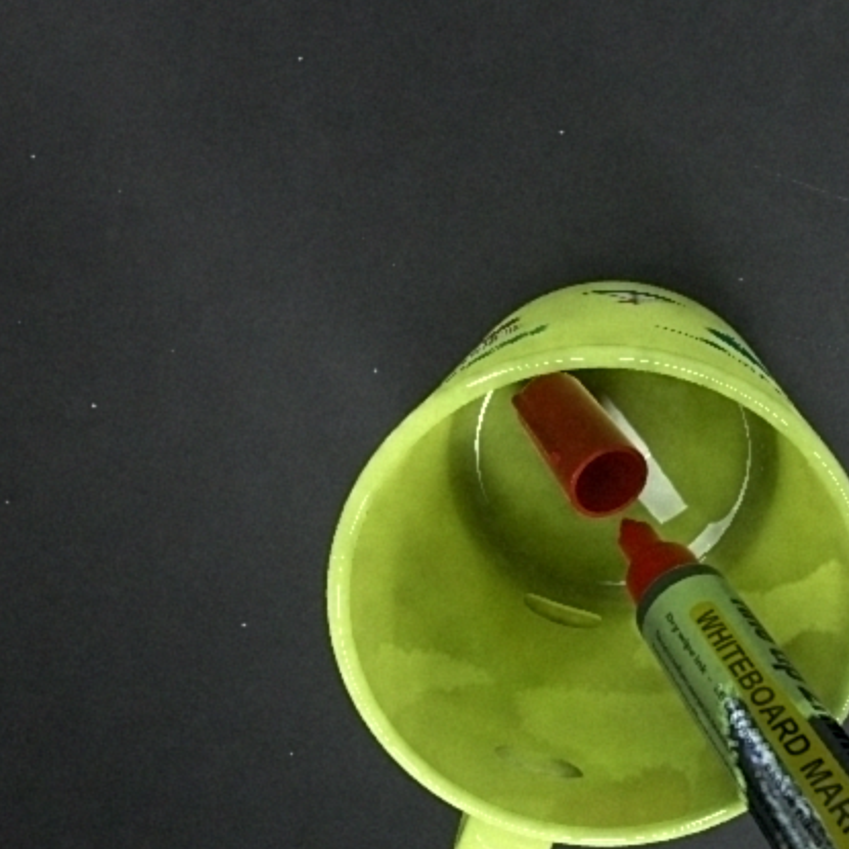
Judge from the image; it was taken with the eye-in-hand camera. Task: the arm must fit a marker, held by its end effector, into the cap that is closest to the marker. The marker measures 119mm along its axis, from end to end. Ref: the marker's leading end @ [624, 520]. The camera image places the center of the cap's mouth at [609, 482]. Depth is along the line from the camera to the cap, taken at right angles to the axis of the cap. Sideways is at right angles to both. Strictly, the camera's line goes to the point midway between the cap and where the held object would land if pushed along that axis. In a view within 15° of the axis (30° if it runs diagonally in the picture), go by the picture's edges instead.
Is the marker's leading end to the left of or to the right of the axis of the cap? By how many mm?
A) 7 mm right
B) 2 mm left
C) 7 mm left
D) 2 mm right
B
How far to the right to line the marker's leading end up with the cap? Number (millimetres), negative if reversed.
2
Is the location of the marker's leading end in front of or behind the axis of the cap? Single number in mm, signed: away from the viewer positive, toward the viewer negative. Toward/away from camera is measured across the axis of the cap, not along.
1
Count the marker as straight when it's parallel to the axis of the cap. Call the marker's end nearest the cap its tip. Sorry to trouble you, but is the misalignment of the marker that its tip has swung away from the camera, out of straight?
Yes
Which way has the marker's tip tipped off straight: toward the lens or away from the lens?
Away from the lens, by 4°.
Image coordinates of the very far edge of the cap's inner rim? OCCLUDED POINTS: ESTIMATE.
[625, 503]
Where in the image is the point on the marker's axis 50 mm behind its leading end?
[742, 692]
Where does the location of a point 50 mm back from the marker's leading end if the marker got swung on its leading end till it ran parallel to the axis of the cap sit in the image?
[755, 699]
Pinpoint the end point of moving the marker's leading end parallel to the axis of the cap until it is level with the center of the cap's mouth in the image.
[601, 490]
